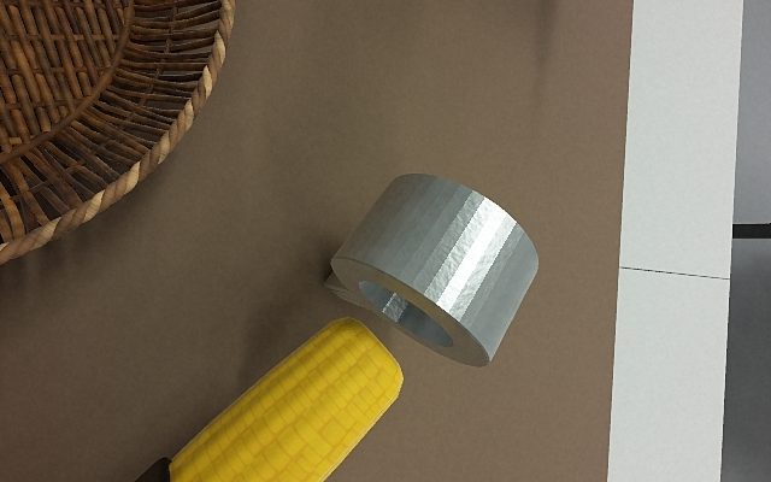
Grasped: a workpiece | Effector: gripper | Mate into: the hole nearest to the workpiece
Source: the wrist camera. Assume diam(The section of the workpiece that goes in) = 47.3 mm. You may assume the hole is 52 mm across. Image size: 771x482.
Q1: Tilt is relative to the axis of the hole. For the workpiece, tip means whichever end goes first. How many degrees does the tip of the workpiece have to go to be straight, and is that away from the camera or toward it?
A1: 3°, away from the camera
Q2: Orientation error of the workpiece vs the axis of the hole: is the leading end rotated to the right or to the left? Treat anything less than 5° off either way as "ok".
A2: right
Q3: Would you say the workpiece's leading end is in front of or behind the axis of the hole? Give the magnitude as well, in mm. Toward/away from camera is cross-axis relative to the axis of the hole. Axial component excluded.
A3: Can't tell exactly from this view: somewhere between 3 mm in front and 8 mm behind. I'd look again from closer, or from another side.
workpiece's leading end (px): (379,342)
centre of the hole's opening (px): (404,314)
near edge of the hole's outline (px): (412,303)
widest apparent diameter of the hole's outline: 112 px
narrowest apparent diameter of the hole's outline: 24 px
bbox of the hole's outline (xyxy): [358, 280, 453, 347]
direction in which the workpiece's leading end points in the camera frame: [0.73, -0.63, 0.25]
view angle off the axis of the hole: 78°
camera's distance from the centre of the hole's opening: 17.8 cm
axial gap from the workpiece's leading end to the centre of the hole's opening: 16 mm
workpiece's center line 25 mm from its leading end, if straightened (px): (348,391)
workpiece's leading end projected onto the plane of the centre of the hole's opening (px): (398,313)
